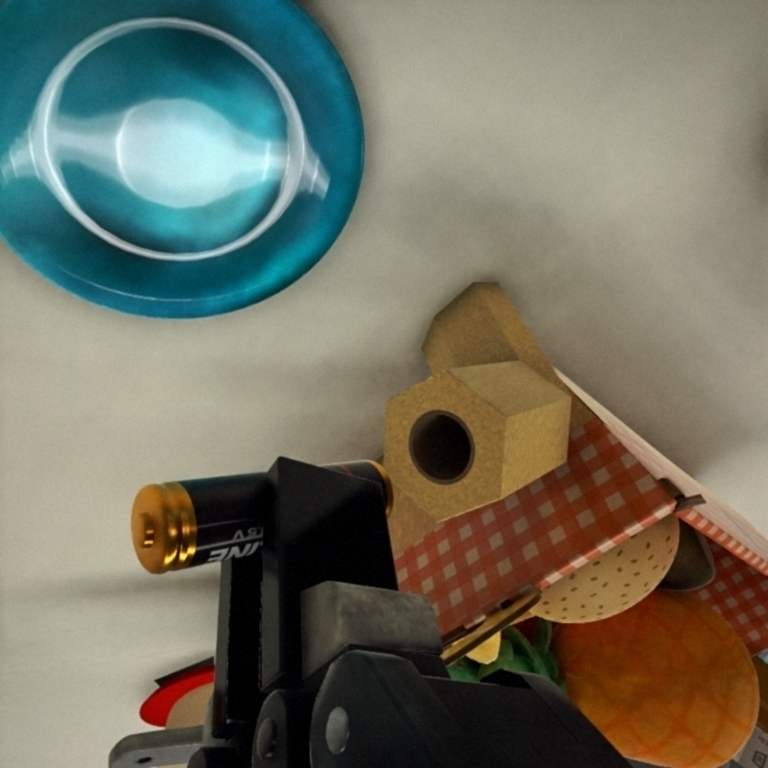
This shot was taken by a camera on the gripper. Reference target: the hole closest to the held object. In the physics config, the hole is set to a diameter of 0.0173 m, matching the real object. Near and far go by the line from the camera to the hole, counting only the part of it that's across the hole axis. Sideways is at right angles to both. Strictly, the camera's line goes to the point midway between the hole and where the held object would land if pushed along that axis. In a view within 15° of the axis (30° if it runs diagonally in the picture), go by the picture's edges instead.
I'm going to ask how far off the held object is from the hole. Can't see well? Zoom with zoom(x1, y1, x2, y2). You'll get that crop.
zoom(160, 260, 590, 690)
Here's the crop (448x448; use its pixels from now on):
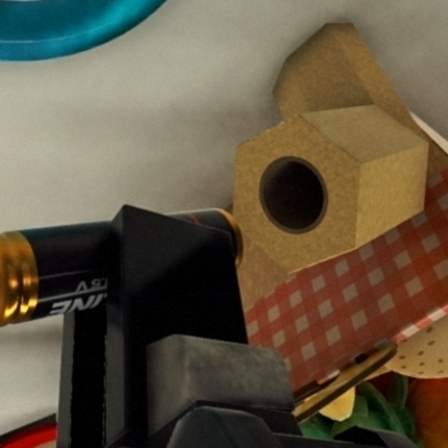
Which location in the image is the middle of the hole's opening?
(292, 195)
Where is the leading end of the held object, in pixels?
(221, 243)
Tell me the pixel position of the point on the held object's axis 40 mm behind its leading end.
(39, 273)
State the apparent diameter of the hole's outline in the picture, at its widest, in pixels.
69 px
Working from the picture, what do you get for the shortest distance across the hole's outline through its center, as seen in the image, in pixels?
59 px
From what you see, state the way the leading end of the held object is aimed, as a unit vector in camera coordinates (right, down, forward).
[0.72, 0.00, 0.70]
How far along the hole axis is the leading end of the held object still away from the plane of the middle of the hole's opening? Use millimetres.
37 mm
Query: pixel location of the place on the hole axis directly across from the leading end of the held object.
(208, 223)
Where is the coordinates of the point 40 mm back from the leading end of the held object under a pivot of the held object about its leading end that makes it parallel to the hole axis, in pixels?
(75, 300)
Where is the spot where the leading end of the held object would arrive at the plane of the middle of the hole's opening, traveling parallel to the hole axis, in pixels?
(303, 210)
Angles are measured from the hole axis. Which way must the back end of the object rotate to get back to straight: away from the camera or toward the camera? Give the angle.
Toward the camera, 10.8°
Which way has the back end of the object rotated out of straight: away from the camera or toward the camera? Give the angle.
Away from the camera, 10.8°
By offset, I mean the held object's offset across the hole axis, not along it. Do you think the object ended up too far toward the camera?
Yes
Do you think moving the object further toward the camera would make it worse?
Yes
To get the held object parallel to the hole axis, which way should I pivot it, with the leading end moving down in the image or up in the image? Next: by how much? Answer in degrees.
Up, 8.4°
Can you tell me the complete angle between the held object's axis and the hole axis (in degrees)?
13.7°
